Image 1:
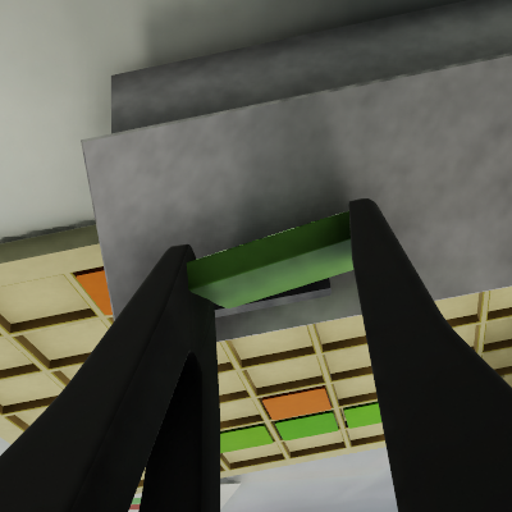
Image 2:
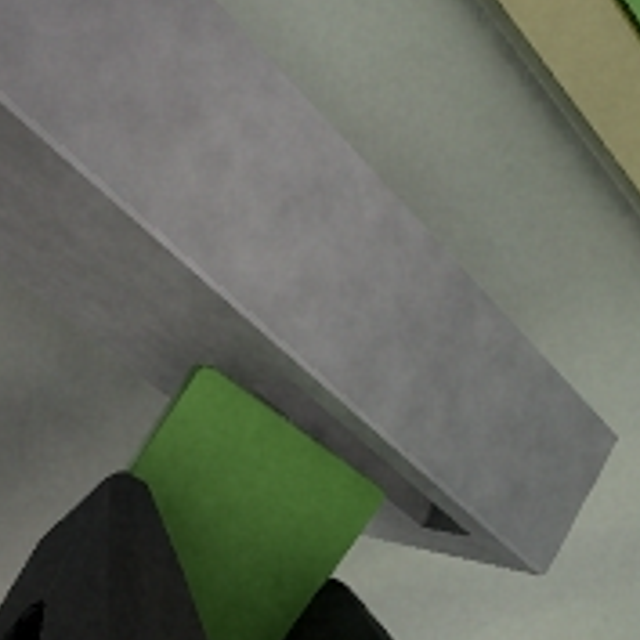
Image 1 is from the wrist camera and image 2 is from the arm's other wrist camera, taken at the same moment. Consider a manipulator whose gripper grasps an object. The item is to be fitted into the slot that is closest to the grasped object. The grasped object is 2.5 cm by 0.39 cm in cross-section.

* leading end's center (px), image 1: (296,275)
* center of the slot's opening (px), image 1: (240,286)
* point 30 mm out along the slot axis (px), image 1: (212,306)
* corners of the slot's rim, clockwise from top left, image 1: (150,278), (322,245), (332,295), (159,328)
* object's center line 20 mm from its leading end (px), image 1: (275,256)
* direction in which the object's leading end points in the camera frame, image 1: [0.14, 0.24, 0.96]
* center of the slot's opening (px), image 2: (364,463)
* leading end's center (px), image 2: (295,427)
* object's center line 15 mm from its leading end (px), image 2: (214,545)
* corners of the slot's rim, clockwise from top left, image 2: (249,384), (292,381), (474,537), (421,527)
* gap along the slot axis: 1.9 mm
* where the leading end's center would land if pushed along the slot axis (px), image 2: (304,412)
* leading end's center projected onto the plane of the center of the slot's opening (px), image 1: (296,275)

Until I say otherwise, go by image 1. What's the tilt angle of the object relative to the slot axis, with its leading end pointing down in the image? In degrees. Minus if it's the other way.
12

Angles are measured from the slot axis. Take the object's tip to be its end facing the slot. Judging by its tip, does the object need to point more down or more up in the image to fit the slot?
up

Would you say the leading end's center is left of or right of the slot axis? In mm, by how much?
right, 9.4 mm

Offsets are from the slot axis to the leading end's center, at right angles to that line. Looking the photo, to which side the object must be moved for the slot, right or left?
Left

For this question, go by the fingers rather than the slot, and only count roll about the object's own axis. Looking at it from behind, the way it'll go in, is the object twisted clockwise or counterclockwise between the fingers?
counterclockwise

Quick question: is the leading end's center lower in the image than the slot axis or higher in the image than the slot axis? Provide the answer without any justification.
higher

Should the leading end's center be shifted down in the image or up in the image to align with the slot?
down

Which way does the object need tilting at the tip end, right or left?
Left

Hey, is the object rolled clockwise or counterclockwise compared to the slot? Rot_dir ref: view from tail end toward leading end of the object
counterclockwise
